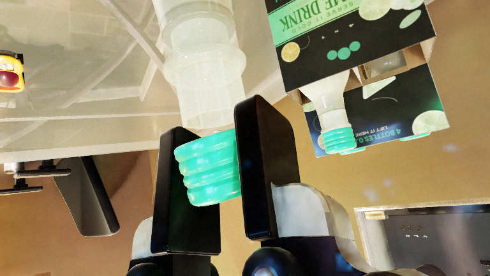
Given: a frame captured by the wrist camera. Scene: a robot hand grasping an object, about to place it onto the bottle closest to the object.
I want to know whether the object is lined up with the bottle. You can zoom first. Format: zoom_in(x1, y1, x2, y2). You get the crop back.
zoom_in(140, 80, 280, 220)
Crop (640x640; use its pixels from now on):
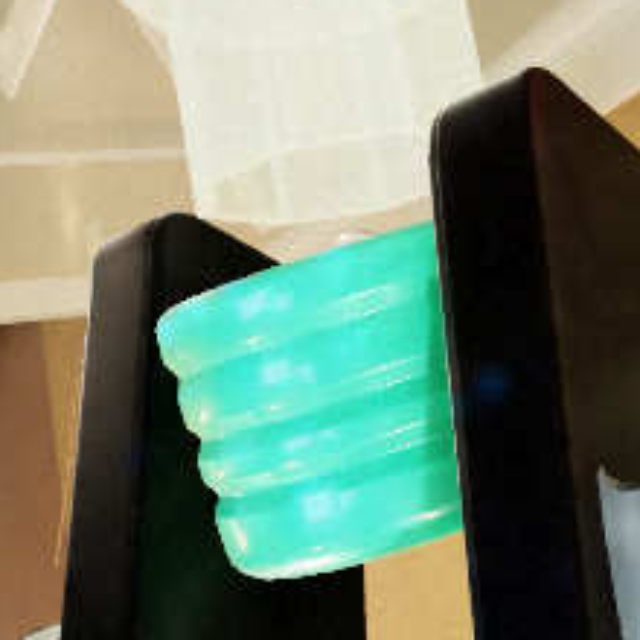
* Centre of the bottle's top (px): (342, 180)
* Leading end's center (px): (343, 257)
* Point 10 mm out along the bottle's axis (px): (370, 332)
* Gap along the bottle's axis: 4.5 mm
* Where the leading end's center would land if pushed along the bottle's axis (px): (332, 191)
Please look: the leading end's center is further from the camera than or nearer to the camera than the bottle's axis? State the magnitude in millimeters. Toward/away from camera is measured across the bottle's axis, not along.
2.3 mm further
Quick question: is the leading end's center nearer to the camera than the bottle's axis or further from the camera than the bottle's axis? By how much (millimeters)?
2.3 mm further
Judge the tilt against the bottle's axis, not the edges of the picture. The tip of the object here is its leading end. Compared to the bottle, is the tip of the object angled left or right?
Left.
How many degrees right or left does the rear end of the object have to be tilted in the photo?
7° left.
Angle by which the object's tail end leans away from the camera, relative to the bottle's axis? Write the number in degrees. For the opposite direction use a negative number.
9
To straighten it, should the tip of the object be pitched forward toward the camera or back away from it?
The tip should be pitched back away from the camera.
